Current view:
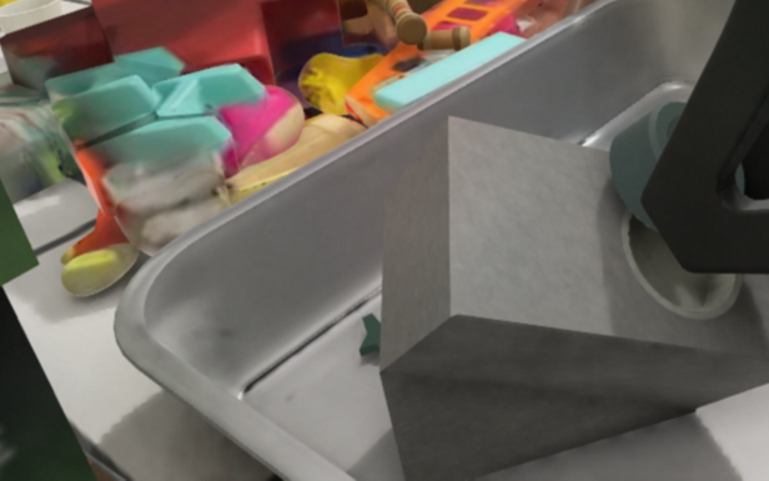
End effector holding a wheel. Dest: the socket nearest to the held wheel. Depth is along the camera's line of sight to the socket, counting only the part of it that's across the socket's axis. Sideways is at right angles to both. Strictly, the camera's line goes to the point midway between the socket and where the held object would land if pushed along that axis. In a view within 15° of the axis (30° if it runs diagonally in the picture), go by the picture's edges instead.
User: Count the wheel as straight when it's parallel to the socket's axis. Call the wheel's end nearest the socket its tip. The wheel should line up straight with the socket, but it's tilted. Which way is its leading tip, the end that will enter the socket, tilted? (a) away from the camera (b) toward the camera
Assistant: b
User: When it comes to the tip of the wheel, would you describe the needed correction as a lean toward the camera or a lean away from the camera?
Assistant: Away
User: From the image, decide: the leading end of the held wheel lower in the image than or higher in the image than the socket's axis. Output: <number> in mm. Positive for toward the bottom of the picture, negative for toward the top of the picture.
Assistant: -12
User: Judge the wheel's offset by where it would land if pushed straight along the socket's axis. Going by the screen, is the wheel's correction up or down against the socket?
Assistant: The correction is down on the screen.
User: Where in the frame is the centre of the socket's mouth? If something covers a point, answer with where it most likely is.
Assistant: (683, 250)
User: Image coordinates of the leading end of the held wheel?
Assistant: (653, 182)
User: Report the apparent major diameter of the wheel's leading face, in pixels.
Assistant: 123 px
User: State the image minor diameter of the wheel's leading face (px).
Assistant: 73 px
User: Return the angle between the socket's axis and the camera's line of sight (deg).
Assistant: 45.3°
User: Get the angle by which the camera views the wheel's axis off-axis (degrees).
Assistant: 54.2°
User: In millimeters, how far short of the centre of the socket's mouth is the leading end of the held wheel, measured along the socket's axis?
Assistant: 3 mm
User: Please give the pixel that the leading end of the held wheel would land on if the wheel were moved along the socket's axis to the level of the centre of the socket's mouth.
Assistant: (644, 189)
